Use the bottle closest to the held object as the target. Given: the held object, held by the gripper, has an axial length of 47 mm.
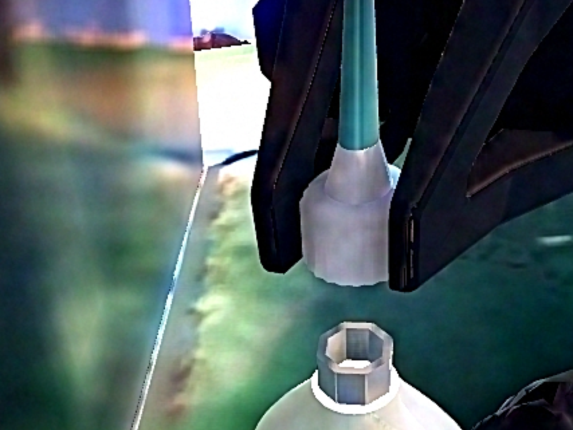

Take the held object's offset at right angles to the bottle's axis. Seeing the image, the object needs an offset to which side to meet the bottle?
The left

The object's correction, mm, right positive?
-1 mm

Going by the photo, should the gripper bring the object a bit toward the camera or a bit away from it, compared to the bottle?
A bit toward the camera, 3 mm.

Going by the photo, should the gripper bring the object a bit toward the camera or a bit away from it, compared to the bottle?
A bit toward the camera, 3 mm.

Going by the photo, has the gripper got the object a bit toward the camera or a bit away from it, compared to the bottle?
A bit away from the camera, 3 mm.
